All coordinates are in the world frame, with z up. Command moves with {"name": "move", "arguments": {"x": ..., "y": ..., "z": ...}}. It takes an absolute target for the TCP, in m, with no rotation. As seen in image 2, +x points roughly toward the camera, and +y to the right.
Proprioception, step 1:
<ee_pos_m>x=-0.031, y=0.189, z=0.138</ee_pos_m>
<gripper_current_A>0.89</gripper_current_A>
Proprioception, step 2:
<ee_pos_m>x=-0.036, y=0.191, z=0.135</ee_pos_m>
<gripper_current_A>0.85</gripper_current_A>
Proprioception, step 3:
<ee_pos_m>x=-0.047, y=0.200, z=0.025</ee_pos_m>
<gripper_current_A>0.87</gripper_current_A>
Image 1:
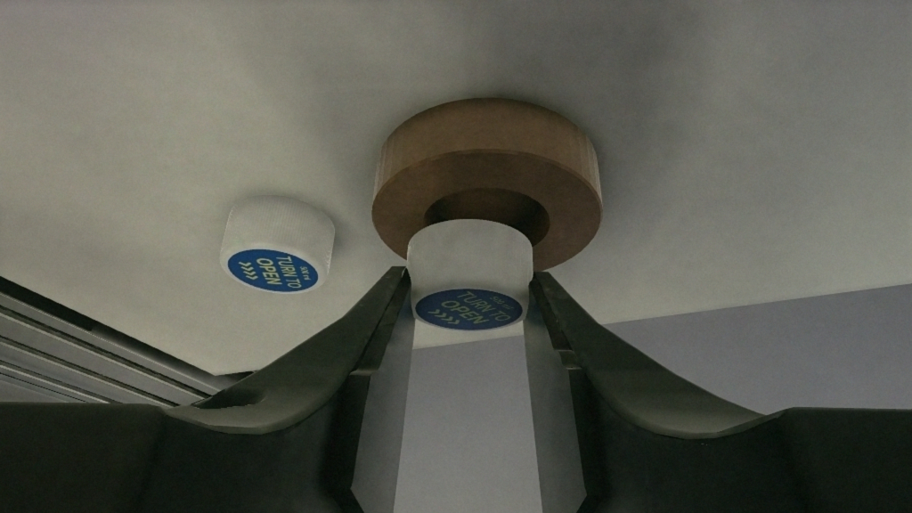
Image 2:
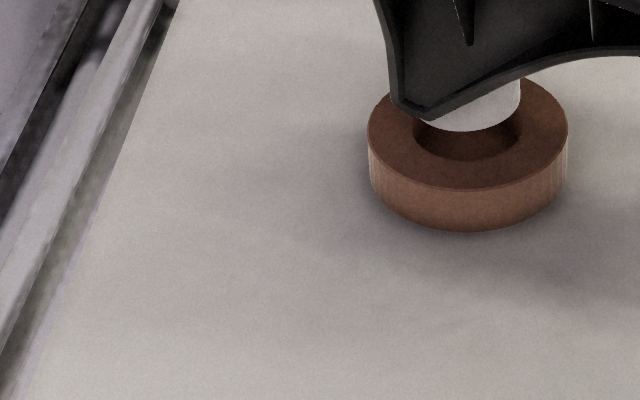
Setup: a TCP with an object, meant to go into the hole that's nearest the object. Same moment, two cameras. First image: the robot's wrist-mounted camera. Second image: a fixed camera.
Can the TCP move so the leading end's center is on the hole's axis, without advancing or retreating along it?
{"name": "move", "arguments": {"x": -0.043, "y": 0.200, "z": 0.025}}
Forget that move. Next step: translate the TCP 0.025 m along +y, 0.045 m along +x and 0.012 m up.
{"name": "move", "arguments": {"x": -0.002, "y": 0.225, "z": 0.037}}
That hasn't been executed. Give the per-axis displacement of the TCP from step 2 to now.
x=-0.011, y=0.009, z=-0.110
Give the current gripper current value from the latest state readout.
0.87 A
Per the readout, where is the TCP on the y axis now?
0.200 m
